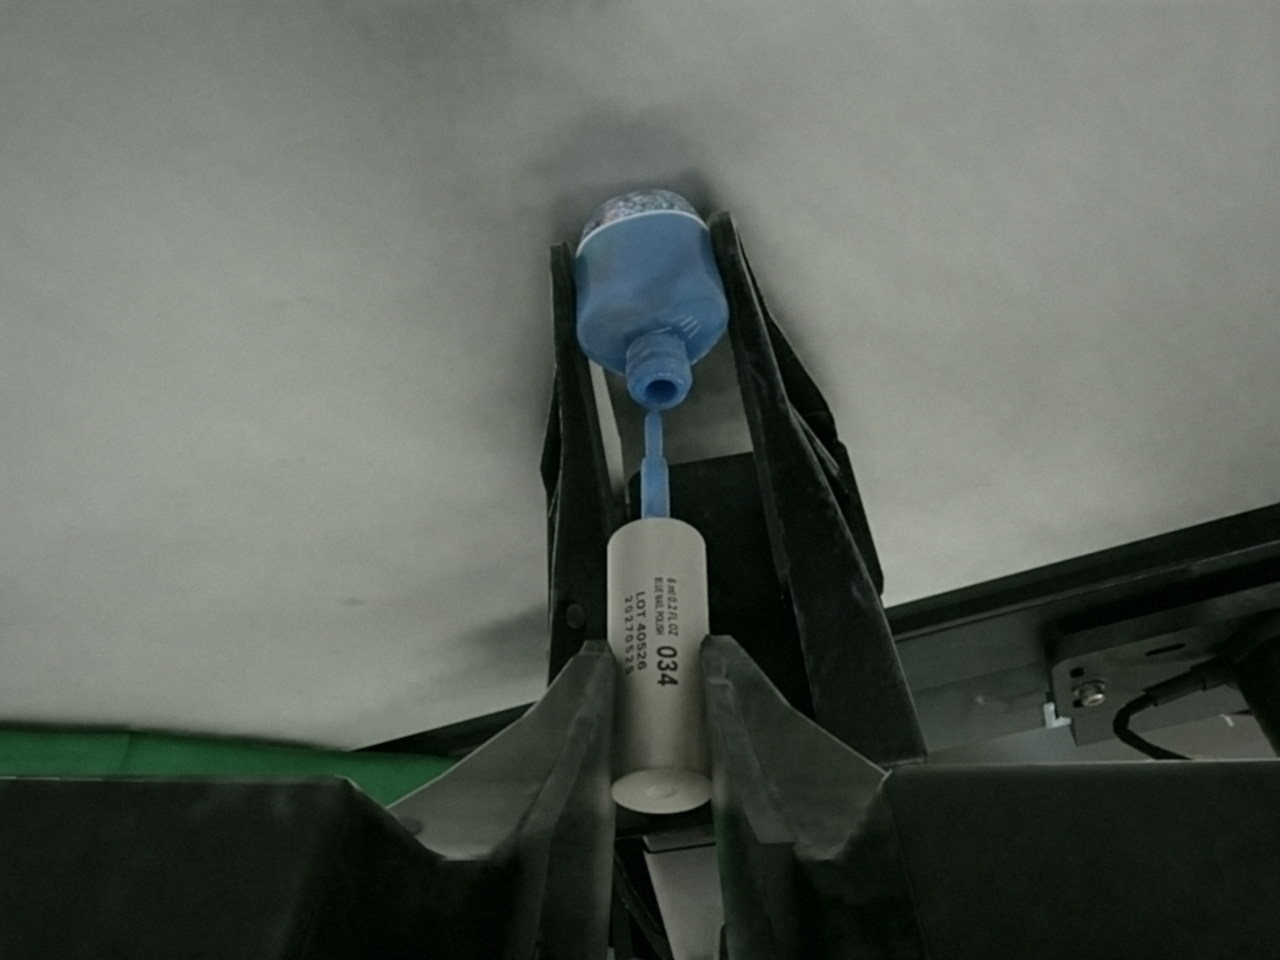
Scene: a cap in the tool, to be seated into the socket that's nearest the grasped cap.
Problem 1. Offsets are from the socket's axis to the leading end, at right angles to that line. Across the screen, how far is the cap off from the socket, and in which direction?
2.1 mm to the left
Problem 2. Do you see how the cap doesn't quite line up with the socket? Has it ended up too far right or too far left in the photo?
It's ended up too far left.
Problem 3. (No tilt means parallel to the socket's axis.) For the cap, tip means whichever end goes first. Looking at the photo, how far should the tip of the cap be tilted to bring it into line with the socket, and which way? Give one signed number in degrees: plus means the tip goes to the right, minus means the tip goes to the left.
-4°
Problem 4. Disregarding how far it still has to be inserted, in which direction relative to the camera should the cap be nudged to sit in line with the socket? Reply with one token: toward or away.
toward
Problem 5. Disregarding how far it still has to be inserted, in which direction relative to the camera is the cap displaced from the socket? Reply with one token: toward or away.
away
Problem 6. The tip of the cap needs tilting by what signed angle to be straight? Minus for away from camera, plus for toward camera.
+5°
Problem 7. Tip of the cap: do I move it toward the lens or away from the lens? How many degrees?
Toward the lens, 5°
